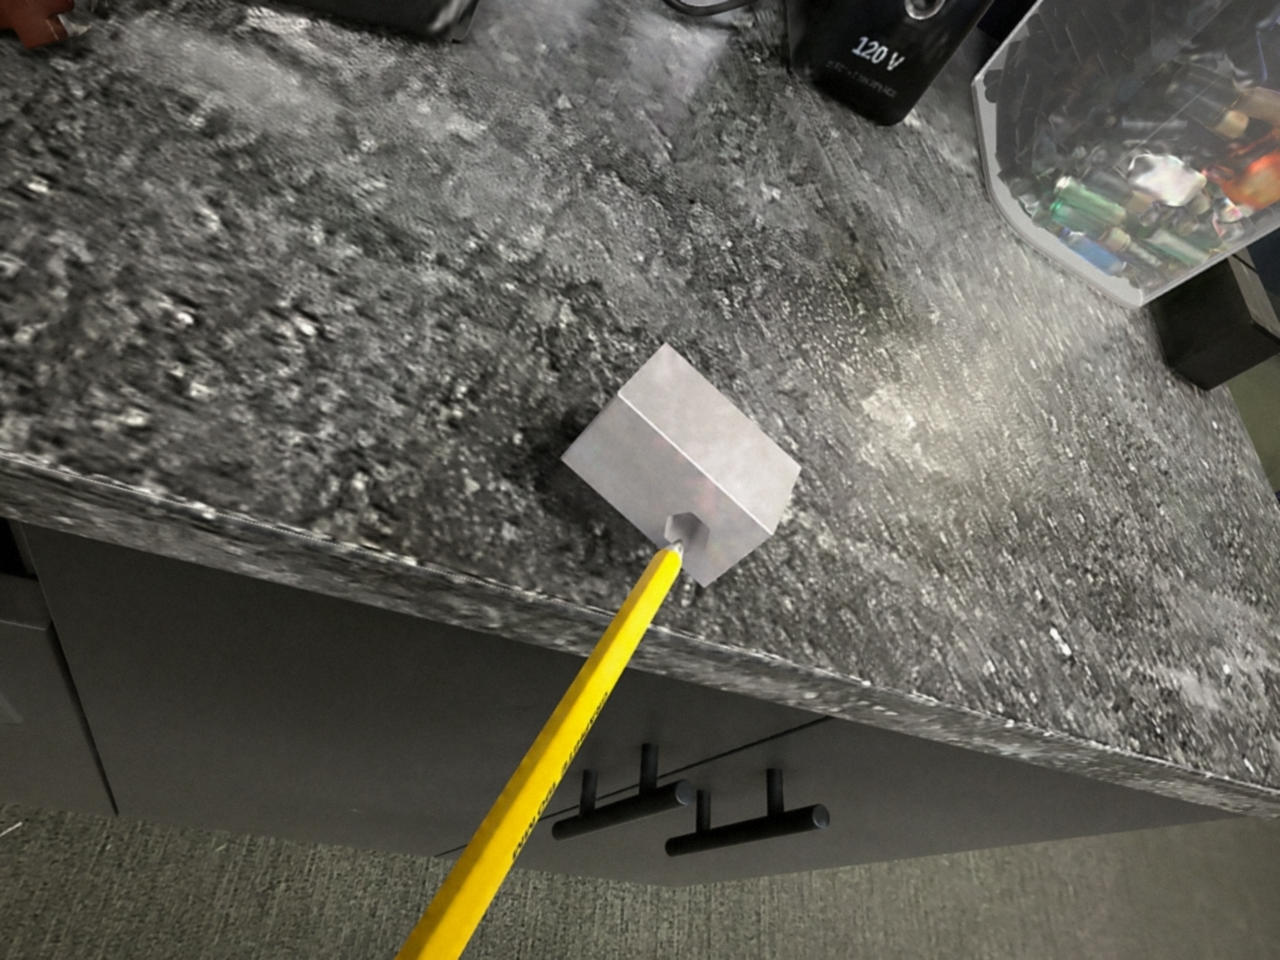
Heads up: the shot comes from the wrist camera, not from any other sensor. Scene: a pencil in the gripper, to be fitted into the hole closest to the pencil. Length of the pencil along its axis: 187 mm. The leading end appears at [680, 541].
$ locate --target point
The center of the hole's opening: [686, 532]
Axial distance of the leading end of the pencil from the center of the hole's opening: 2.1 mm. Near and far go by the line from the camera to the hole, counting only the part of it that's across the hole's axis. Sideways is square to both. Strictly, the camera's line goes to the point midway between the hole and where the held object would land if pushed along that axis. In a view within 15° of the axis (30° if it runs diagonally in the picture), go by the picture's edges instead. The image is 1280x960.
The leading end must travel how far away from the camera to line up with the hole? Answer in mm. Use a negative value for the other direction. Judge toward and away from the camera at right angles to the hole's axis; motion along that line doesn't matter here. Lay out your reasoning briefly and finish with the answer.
Leading end at [680, 541], hole at [686, 532]
Gap along the axis ≈ 2.1 mm
Pushed straight in, it lands at [682, 537]
Its miss has a component of 5.7 px further from the camera
Scale that way ≈ 2.9 px/mm
Offset = 5.7 / 2.9 = 2.0 mm
=> -2.0

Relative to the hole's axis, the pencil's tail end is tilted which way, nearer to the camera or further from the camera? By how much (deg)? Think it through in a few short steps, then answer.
If it were straight, the pencil would be seen about 39° from end-on
It's seen about 34° from end-on
Its tail end leans 39 - 34 = 5° nearer to the camera, so its leading end points further from the camera
=> 5 deg nearer
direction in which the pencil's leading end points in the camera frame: [0.34, -0.42, 0.84]
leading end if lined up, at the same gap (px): [684, 537]
